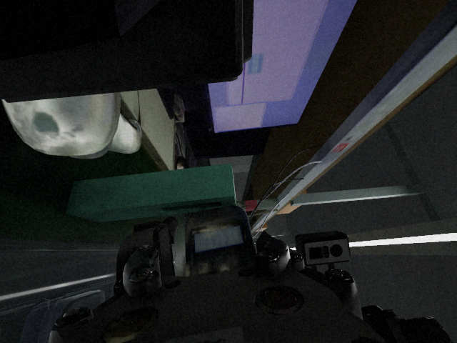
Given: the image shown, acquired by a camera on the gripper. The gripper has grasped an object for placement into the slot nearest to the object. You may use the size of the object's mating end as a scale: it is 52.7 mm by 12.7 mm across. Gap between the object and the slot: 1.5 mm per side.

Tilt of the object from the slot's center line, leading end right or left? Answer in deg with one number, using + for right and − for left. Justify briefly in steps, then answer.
Leading end at (215, 209)
30 mm back along its center line: (219, 243)
If it were straight, that would be at (217, 246)
The difference has a component of 1.4 px right
At about 1.24 px/mm, that's 1.4 / 1.24 = 1.1 mm
Its rear end leans asin(1.1 / 30) = 2° that way, so its leading end points left
Answer: -2
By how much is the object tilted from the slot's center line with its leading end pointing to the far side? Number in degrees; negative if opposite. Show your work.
If it were straight, the object would be seen about 77° from end-on
It's seen about 62° from end-on
Its rear end leans 77 - 62 = 15° to the near side, so its leading end points to the far side
Answer: 15
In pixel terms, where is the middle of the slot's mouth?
(189, 207)
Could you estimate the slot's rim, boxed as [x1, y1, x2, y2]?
[154, 201, 222, 212]
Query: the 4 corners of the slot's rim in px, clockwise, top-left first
(154, 208), (220, 201), (222, 206), (162, 212)
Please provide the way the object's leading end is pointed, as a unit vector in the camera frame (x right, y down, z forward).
[-0.15, -0.76, 0.63]
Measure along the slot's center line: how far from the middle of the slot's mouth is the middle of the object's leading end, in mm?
3.5 mm
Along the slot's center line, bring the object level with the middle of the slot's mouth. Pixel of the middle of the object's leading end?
(214, 206)
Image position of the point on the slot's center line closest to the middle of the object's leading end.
(189, 211)
